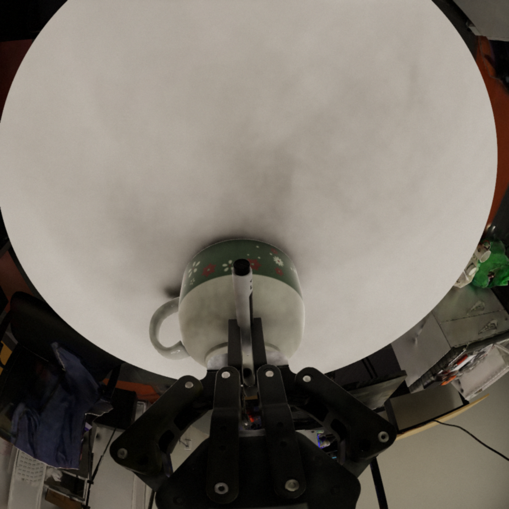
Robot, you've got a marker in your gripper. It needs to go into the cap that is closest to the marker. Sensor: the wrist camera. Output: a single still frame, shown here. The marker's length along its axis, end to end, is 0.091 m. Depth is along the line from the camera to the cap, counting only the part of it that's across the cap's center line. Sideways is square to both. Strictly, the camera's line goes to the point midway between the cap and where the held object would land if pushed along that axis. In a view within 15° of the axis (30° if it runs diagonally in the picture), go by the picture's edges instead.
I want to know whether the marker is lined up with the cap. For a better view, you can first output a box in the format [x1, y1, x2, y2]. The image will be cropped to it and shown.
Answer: [200, 290, 300, 390]
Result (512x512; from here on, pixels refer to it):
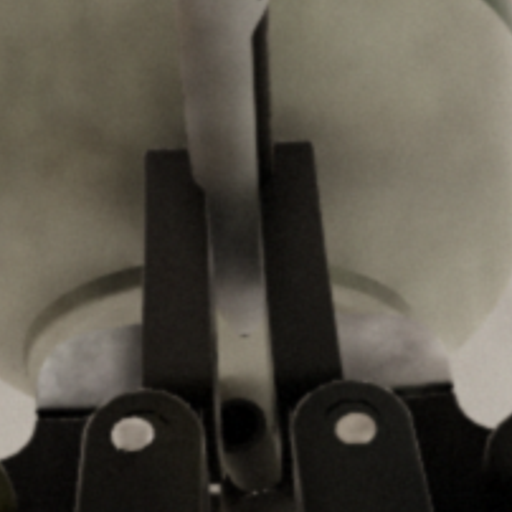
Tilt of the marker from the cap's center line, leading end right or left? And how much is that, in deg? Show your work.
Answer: Leading end at [244, 335]
50 mm back along its center line: [230, 133]
If it were straight, that would be at [159, 136]
The difference has a component of 64.5 px right
At about 8.58 px/mm, that's 64.5 / 8.58 = 7.5 mm
Its tail end leans asin(7.5 / 50) = 9° that way, so its leading end points left
So: Left, 9°
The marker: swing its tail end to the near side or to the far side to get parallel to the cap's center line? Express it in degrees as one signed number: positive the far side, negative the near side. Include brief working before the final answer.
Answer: Leading end at [244, 335]
50 mm back along its center line: [230, 133]
If it were straight, that would be at [159, 136]
The difference has a component of 22.3 px to the near side
At about 6.65 px/mm, that's 22.3 / 6.65 = 3.4 mm
Its tail end leans asin(3.4 / 50) = 4° that way, so its leading end points to the far side
So: +4
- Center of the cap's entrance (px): [235, 424]
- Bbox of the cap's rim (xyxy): [213, 404, 257, 445]
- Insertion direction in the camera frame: [0.18, 0.76, 0.62]
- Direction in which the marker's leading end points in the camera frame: [0.01, 0.77, 0.63]
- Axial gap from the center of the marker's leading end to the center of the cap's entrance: 26.7 mm
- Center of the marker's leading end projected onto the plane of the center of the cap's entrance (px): [277, 410]
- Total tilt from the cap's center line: 9°
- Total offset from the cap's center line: 7.2 mm
